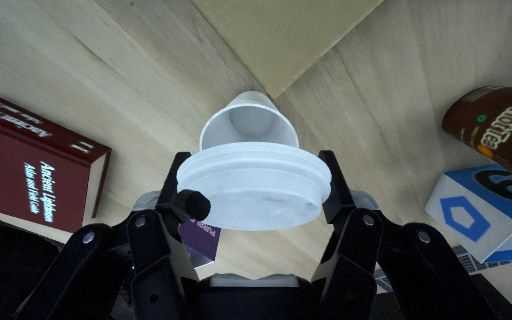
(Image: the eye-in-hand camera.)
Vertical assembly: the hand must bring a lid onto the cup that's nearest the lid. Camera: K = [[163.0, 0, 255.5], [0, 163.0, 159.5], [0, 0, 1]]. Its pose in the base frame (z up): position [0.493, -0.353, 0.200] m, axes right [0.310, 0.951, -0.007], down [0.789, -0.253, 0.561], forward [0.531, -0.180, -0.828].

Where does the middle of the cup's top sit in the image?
(249, 153)
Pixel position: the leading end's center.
(254, 189)
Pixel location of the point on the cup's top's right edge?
(298, 155)
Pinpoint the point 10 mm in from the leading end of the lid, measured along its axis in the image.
(254, 206)
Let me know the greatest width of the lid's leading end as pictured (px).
154
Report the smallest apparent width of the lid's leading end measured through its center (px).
70
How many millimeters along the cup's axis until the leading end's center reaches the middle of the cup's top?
39.6 mm
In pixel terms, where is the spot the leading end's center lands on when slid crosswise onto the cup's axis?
(246, 189)
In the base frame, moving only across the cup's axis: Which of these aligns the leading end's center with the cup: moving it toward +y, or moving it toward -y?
-y
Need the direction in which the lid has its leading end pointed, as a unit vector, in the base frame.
[-0.34, 0.10, -0.93]
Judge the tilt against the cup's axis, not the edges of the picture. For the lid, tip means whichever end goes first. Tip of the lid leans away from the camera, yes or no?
No
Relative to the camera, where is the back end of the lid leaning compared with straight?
Away from the camera
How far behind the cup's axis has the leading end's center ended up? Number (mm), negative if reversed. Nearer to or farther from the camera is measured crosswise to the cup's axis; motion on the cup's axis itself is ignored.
-0.4
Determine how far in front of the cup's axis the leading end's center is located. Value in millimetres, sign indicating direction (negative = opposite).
0.4
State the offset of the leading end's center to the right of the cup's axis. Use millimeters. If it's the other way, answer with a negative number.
4.5
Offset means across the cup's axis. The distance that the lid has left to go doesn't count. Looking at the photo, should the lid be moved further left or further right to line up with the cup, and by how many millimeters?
Further left, 4.5 mm
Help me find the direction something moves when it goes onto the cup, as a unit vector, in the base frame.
[0.00, 0.00, -1.00]
